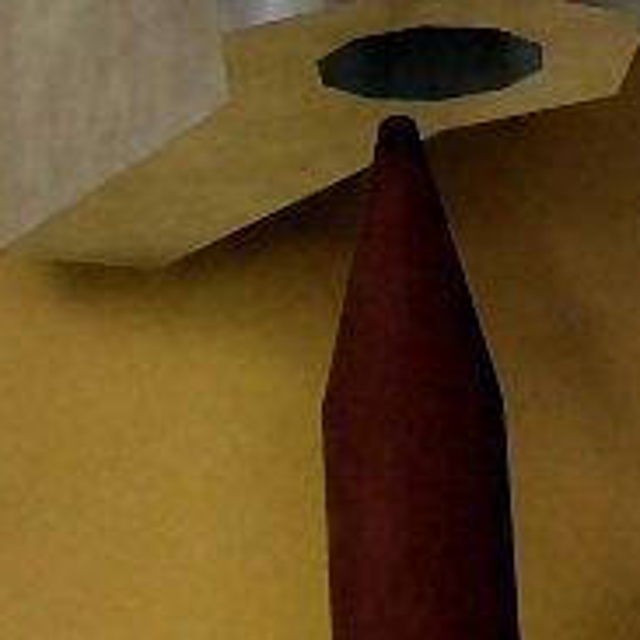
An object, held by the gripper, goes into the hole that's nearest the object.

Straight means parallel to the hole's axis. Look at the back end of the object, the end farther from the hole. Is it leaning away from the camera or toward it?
Toward it

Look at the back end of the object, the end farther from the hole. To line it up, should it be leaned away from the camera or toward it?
Away

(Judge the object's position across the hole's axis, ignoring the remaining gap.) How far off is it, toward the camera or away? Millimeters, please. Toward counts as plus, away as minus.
-4.5 mm

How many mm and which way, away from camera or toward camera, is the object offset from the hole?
4.5 mm away from the camera.

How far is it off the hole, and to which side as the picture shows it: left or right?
2.0 mm to the left

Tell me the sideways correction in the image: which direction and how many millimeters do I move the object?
Right, 2.0 mm
